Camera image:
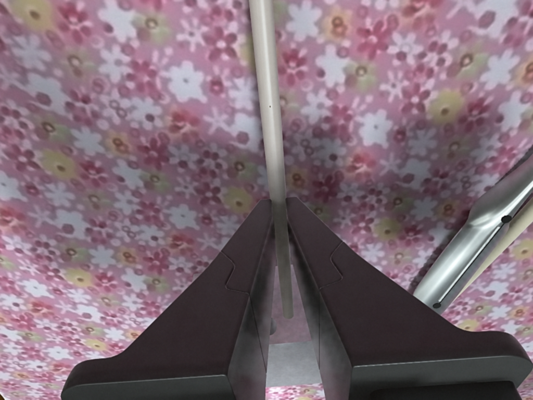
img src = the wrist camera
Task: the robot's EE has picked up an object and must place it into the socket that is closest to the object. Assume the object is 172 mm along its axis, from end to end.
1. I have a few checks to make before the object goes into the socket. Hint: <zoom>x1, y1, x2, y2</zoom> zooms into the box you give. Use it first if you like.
<zoom>230, 270, 340, 380</zoom>
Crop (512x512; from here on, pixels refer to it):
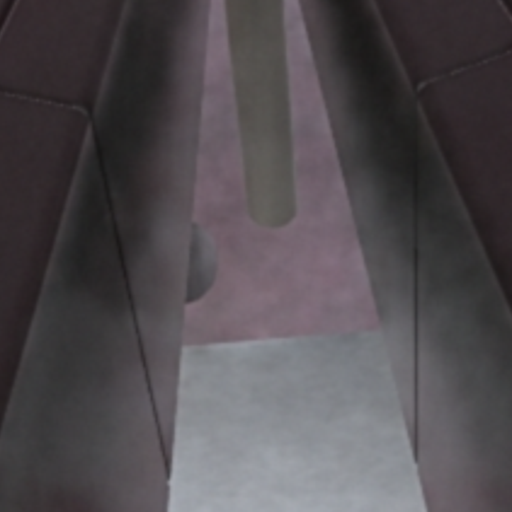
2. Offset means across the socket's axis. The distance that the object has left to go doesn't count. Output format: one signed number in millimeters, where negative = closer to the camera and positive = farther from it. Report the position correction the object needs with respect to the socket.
3.2
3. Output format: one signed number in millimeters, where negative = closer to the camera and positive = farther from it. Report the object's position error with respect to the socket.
-3.2
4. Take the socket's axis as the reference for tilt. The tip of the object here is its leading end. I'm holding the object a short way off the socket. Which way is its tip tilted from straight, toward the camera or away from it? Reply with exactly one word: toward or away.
toward
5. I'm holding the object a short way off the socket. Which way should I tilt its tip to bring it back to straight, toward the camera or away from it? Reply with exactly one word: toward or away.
away
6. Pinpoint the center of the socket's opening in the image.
[167, 262]
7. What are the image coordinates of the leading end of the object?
[273, 212]
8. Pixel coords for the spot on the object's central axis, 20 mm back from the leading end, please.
[257, 32]
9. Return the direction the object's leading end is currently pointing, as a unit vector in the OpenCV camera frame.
[0.09, 0.88, 0.47]
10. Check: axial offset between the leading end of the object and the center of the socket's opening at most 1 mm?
no
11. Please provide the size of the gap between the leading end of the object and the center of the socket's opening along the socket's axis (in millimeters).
9.5 mm
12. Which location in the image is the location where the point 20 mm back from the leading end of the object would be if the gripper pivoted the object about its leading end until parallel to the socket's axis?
[254, 61]
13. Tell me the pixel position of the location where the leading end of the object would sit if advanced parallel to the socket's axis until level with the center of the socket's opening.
[280, 276]
